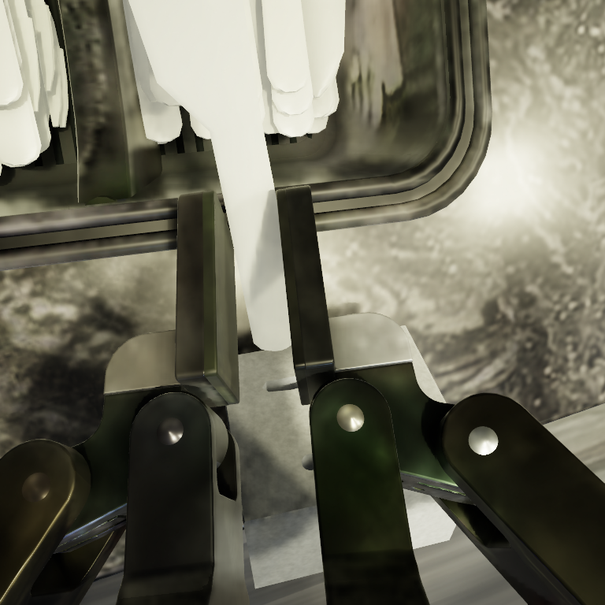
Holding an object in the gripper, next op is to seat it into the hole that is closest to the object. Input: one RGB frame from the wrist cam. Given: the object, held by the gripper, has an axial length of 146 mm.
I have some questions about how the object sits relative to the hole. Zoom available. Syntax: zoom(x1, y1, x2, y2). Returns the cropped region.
zoom(140, 210, 390, 460)
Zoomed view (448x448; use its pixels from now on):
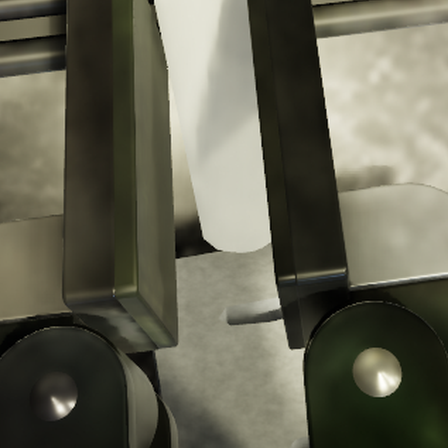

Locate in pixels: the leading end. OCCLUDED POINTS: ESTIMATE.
(252, 247)

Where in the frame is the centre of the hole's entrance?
(267, 310)

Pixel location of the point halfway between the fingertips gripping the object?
(200, 6)

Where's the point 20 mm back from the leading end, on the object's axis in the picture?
(232, 165)

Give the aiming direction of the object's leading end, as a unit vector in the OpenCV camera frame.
[0.10, 0.62, 0.78]

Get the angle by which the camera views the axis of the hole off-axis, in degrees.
38°

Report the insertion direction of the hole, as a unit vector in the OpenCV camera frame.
[0.00, 0.73, 0.69]

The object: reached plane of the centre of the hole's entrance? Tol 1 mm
no

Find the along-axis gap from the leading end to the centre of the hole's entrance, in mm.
19.0 mm

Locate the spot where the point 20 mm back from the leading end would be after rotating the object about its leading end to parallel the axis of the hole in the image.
(248, 149)

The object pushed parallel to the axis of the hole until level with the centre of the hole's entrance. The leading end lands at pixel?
(256, 324)

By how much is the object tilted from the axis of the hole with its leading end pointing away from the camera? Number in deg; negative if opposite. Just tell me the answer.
+8

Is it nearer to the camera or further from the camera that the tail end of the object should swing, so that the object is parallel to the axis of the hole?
further

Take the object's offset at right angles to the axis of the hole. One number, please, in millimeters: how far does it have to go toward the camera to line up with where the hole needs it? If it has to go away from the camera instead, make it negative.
-2.6 mm

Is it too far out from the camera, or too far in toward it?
Too far in toward the camera, 2.6 mm.

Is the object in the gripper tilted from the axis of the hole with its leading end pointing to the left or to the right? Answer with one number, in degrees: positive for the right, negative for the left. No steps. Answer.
+6

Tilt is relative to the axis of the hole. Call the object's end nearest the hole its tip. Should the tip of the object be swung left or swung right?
It should be swung left.

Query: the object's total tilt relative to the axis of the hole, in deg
10°
